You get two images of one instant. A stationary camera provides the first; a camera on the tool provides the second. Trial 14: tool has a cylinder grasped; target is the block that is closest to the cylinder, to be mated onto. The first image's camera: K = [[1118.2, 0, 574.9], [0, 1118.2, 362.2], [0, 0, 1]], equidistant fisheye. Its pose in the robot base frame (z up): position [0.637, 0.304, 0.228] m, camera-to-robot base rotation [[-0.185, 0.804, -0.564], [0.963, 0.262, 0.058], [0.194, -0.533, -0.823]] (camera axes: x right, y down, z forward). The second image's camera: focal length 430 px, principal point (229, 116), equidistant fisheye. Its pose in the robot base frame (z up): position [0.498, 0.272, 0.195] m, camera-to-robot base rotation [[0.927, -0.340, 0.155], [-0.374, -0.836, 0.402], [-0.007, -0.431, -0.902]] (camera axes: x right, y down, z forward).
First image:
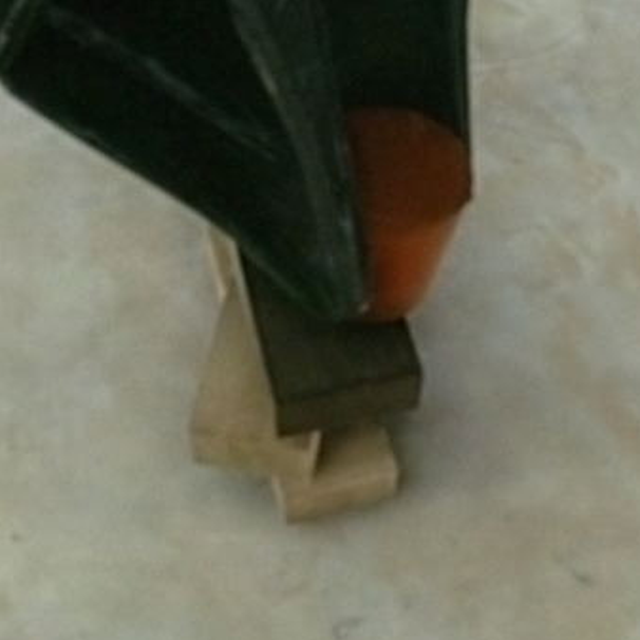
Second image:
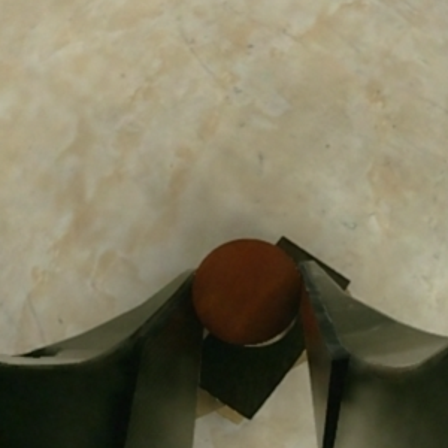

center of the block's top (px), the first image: (314, 264)
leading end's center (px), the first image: (363, 262)
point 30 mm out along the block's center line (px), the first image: (315, 165)
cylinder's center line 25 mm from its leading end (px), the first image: (391, 178)
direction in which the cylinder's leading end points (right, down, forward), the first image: [-0.34, 0.55, 0.76]
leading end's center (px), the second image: (254, 302)
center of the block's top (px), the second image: (267, 328)
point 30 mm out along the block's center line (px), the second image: (276, 333)
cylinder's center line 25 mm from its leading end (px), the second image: (247, 292)
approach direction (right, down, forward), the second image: [0.01, 0.43, 0.90]
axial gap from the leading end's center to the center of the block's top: 4.1 mm
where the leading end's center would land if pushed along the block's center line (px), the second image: (254, 302)
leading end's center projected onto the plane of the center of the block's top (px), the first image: (362, 274)
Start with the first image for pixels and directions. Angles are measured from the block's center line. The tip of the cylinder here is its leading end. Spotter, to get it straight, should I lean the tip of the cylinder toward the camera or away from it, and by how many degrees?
Away from the camera, 2°
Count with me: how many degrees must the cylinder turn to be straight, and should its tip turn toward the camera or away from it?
2 degrees, away from the camera.
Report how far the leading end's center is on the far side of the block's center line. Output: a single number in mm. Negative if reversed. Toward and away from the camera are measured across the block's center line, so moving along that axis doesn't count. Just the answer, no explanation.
-2.1
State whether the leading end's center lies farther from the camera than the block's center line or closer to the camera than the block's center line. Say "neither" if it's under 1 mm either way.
closer
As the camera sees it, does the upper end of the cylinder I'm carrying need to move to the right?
No
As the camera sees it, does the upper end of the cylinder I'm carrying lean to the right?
Yes
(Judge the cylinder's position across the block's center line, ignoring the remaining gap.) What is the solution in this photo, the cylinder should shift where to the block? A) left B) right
A
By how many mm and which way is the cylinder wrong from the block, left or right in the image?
10.0 mm right
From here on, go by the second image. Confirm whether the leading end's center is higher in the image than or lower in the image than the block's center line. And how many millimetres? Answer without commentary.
higher, 9.2 mm
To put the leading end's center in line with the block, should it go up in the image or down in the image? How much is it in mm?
down, 9.2 mm
